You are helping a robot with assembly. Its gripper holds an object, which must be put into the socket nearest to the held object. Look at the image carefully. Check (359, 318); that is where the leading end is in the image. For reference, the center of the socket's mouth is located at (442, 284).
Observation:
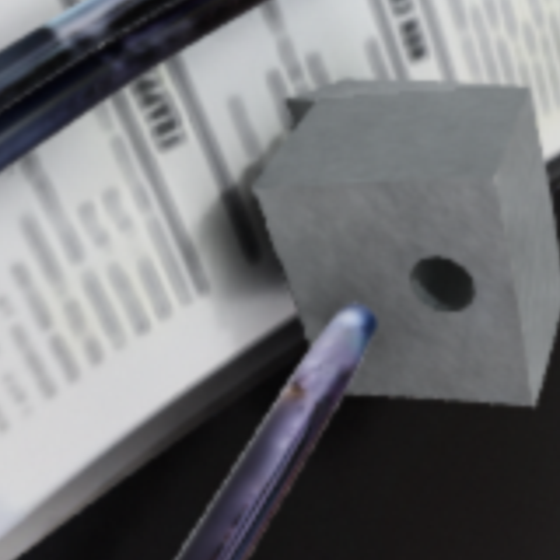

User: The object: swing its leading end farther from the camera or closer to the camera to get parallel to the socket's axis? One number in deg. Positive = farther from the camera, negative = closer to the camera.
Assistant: +2
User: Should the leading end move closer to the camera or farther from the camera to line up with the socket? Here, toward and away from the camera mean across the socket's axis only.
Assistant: Closer
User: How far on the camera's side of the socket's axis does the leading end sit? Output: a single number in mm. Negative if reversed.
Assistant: -11.5
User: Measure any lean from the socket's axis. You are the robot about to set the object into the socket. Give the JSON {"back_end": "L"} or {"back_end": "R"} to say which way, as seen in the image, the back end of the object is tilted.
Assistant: {"back_end": "L"}
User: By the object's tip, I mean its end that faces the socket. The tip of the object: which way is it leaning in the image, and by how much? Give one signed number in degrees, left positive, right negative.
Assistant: -3°
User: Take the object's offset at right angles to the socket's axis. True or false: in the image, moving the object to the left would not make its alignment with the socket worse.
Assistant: False
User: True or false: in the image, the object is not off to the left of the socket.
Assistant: False
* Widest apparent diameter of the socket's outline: 68 px
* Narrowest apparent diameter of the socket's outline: 52 px
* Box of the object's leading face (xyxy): [339, 301, 378, 334]
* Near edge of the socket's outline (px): (454, 260)
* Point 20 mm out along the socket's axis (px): (416, 345)
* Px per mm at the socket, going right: 5.3
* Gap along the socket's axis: 6.7 mm
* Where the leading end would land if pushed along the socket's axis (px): (368, 299)
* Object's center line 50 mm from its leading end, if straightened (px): (269, 493)
